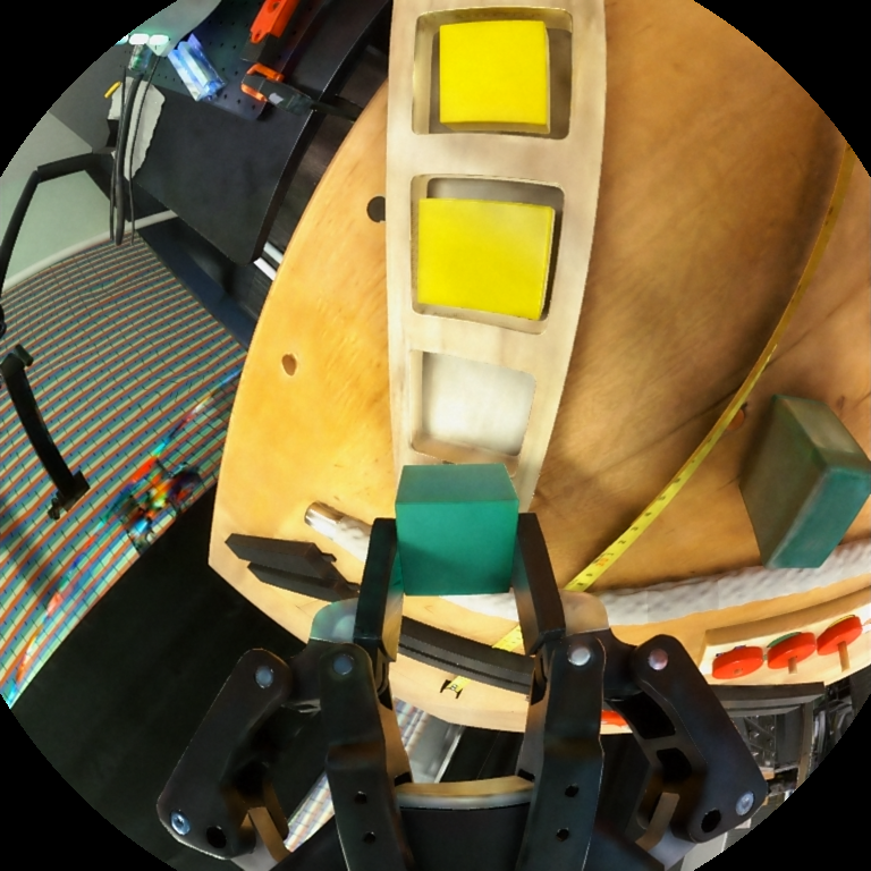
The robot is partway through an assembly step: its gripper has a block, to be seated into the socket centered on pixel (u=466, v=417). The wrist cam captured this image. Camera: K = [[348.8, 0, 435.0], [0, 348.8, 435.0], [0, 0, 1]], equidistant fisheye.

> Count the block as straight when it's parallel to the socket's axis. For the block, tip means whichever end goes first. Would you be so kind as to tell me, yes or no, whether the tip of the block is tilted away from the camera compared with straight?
Yes
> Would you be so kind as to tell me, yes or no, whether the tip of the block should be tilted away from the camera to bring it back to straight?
No
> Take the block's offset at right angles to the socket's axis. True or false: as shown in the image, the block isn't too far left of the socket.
True
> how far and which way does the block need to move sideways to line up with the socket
10.1 mm left
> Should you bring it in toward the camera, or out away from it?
In toward the camera
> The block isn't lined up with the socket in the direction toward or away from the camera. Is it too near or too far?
Too far
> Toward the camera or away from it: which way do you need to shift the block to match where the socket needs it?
Toward
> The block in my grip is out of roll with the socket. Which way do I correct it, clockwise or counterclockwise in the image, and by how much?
Clockwise, by 7.2°.
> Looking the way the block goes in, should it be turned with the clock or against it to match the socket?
With it
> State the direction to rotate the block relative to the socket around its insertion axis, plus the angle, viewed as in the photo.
clockwise, 7.2°
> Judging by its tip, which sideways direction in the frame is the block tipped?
Left
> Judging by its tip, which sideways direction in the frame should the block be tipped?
Right
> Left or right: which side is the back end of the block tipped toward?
Right
